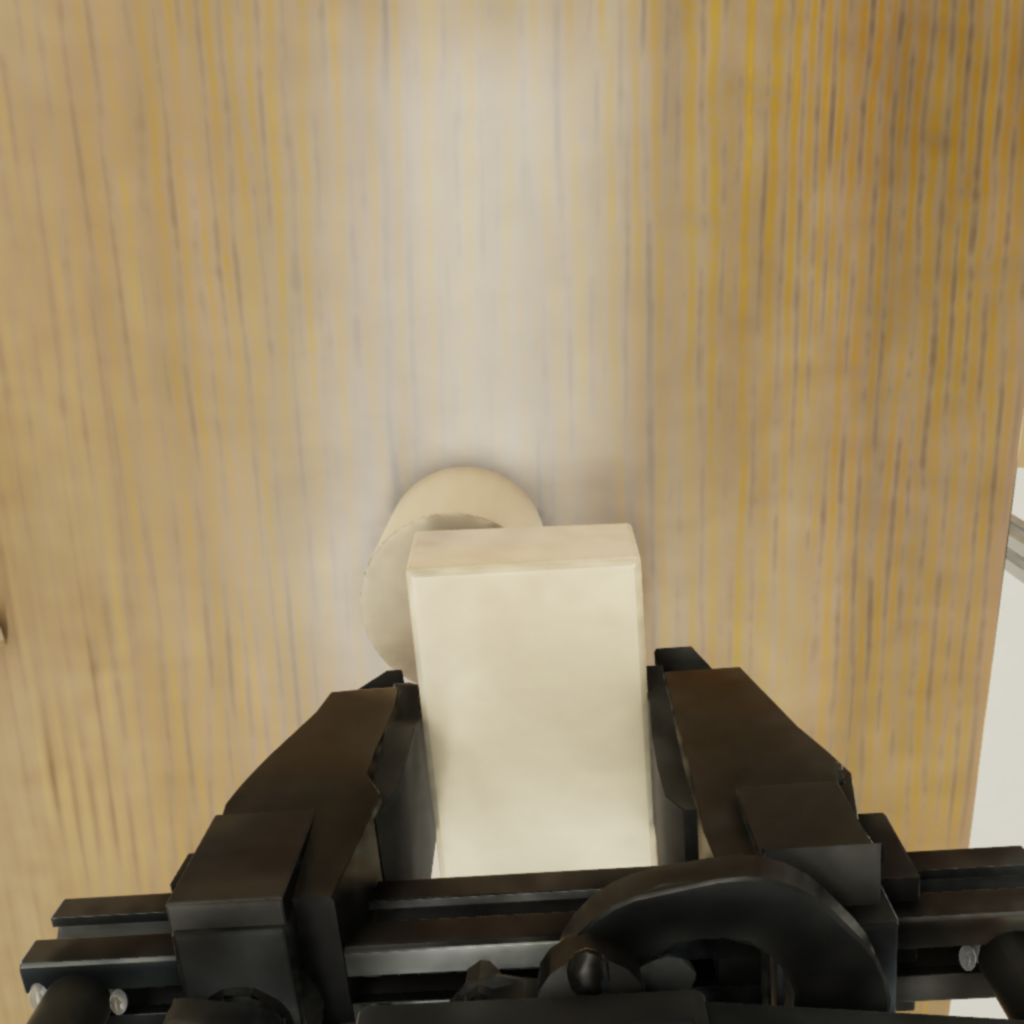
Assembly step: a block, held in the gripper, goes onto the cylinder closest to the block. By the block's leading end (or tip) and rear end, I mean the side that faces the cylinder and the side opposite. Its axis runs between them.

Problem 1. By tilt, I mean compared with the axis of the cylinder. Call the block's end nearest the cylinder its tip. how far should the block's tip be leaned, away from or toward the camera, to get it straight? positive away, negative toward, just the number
+2°

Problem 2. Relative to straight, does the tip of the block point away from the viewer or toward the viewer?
toward

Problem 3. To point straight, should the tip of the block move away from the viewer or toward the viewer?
away

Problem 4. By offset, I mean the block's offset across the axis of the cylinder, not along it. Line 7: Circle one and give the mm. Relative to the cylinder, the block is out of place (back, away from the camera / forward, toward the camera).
Back, away from the camera, 12.5 mm

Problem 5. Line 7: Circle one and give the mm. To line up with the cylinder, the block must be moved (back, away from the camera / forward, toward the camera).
Forward, toward the camera, 12.5 mm

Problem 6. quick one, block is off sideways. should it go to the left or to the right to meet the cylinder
to the left

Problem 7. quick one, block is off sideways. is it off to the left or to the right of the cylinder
to the right
